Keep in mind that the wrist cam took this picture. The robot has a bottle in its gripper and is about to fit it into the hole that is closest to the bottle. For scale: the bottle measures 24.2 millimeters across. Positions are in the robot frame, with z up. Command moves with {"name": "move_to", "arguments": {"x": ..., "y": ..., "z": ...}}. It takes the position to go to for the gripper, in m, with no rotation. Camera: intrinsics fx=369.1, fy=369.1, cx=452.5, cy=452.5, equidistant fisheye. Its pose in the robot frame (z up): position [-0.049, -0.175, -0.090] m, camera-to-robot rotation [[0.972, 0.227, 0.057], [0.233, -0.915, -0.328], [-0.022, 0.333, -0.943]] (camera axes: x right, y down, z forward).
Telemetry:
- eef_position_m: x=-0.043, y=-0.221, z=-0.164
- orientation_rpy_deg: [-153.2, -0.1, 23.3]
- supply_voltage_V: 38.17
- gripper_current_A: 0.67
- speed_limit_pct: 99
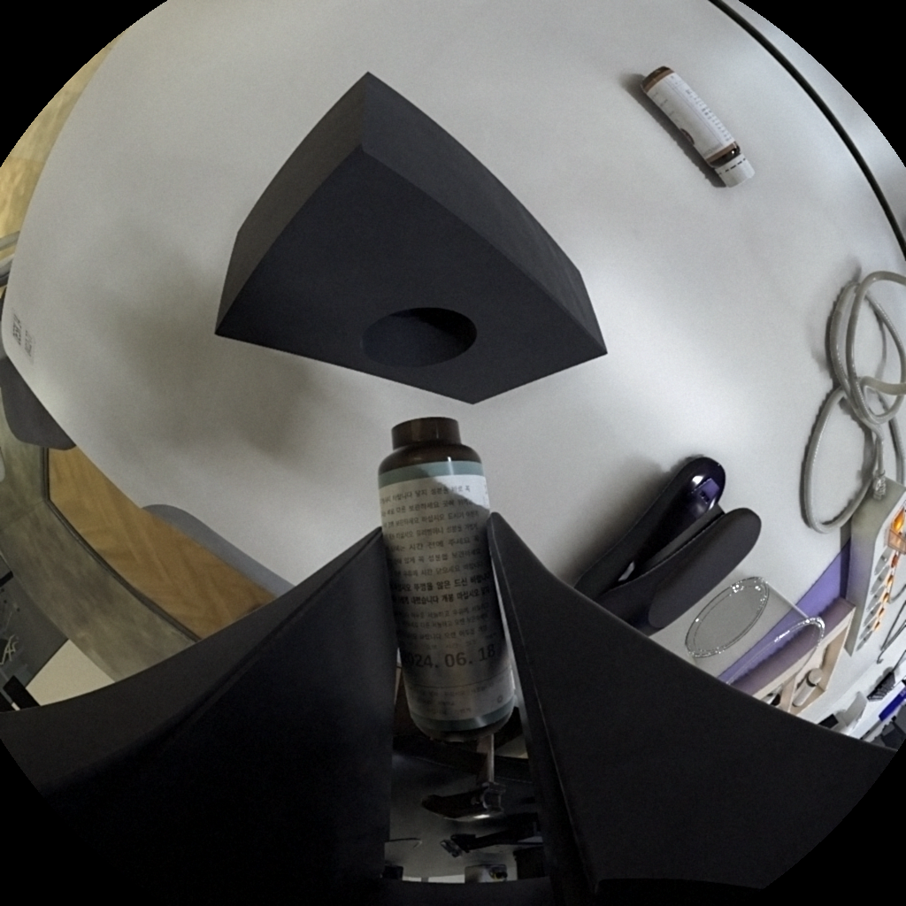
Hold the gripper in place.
{"name": "move_to", "arguments": {"x": -0.043, "y": -0.221, "z": -0.164}}

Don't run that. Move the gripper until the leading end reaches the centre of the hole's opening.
{"name": "move_to", "arguments": {"x": -0.050, "y": -0.202, "z": -0.174}}

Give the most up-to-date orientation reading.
[-153.2, -0.1, 23.3]
